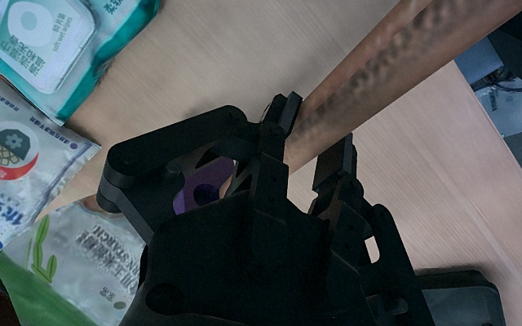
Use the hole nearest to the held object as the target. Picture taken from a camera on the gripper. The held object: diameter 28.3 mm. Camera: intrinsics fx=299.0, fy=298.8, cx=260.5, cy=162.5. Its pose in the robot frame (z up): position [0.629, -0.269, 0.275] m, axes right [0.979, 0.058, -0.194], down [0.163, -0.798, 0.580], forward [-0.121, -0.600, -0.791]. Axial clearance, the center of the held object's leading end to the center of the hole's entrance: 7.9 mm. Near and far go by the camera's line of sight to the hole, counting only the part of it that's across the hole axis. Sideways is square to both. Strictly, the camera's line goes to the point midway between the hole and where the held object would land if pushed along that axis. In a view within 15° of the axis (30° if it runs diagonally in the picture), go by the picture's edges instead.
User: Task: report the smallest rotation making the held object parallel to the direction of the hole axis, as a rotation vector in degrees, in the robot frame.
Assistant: [-17, 9, 0]
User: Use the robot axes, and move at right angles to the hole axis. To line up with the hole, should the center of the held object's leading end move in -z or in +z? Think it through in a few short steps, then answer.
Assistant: Move right ≈ -15.3 mm, along [0.86, -0.48, 0.19]
Move away from the camera ≈ -12.7 mm, along [0.17, -0.10, -0.98]
z: -15.3 × 0.19 + -12.7 × -0.98 = 9.5 mm
Answer: +z
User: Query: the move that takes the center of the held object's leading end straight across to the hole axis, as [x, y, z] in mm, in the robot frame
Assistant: [-15.2, 8.5, 9.5]
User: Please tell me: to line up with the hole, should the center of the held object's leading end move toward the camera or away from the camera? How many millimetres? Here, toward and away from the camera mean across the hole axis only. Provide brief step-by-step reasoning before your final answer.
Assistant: Leading end at (233, 195), hole at (209, 197)
Gap along the axis ≈ 7.9 mm
Pushed straight in, it lands at (229, 200)
Its miss has a component of 10.5 px away from the camera
Scale that way ≈ 0.82 px/mm
Offset = 10.5 / 0.82 = 12.8 mm
Answer: 12.8 mm toward
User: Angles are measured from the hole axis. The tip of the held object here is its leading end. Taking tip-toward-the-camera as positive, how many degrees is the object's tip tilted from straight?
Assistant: -19 degrees
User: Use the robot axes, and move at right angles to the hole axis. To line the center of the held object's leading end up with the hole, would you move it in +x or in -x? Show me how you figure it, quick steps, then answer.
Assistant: Move right ≈ -15.3 mm, along [0.86, -0.48, 0.19]
Move away from the camera ≈ -12.7 mm, along [0.17, -0.10, -0.98]
x: -15.3 × 0.86 + -12.7 × 0.17 = -15.3 mm
Answer: -x
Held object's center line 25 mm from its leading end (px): (244, 186)
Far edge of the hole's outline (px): (217, 188)
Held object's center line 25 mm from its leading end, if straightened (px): (248, 179)
